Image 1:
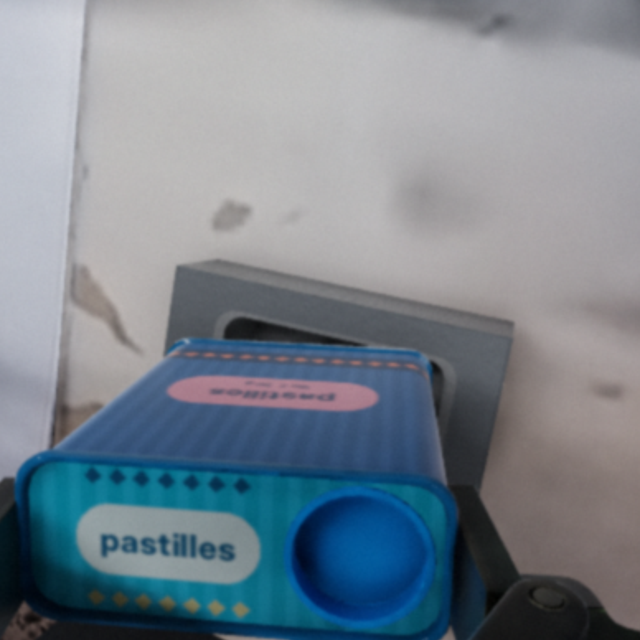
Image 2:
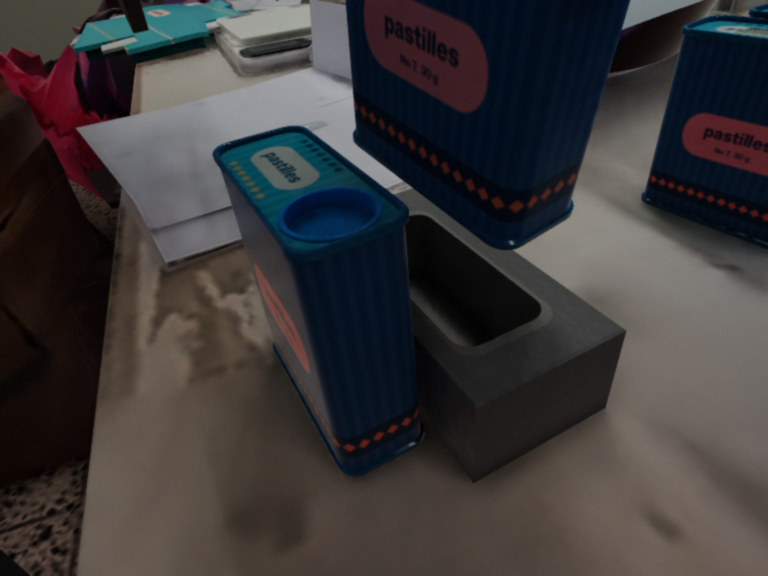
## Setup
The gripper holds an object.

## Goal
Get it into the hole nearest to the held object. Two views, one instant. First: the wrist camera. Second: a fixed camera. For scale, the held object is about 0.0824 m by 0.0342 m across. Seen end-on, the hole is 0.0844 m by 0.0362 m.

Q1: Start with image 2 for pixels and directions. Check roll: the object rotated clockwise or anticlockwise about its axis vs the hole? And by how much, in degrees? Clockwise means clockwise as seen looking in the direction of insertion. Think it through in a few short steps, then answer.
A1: Across its leading end, its midline runs from (413, 190) to (489, 153)
Matched to the hole, that would run from (409, 186) to (493, 156)
So it's rolled about 8° anticlockwise
Answer: 8° anticlockwise
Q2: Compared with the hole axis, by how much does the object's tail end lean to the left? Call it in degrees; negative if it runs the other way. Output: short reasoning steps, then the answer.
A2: Leading end at (452, 171)
50 mm back along its center line: (464, 17)
If it were straight, that would be at (451, 8)
The difference has a component of 12.7 px to the right
At about 3.64 px/mm, that's 12.7 / 3.64 = 3.5 mm
Its tail end leans asin(3.5 / 50) = 4° that way, so its leading end points to the left
Answer: -4
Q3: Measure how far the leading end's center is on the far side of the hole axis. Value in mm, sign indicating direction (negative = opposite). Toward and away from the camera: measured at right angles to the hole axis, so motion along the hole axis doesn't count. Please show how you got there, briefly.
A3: Image 2: leading end at (452, 171), hole at (438, 269)
Image 1: leading end at (297, 396), hole at (325, 385)
Let g be the gap along the axis, d the offset away from image 2's camera, and s the offset to the right in image 2
s ≈ 5.7 mm
In image 2 it looks 33.6 mm out along the axis: 0.81 g + 0.59 d - 0.01 s = 33.6
In image 1 it looks -3.1 mm across the axis (down is positive): -1.0 d - 0.07 s = -3.1
Solving: g = 39.6 mm, d = 2.7 mm
Answer: 2.7
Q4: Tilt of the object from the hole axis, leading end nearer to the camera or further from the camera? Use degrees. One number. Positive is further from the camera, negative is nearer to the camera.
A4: 9
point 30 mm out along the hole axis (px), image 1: (301, 406)
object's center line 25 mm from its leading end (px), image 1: (285, 424)
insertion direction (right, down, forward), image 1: [0.25, -0.10, 0.96]
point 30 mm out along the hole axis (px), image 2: (436, 201)
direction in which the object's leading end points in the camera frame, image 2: [0.03, 0.67, 0.74]
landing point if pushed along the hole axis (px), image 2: (453, 265)
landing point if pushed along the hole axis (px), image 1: (330, 369)
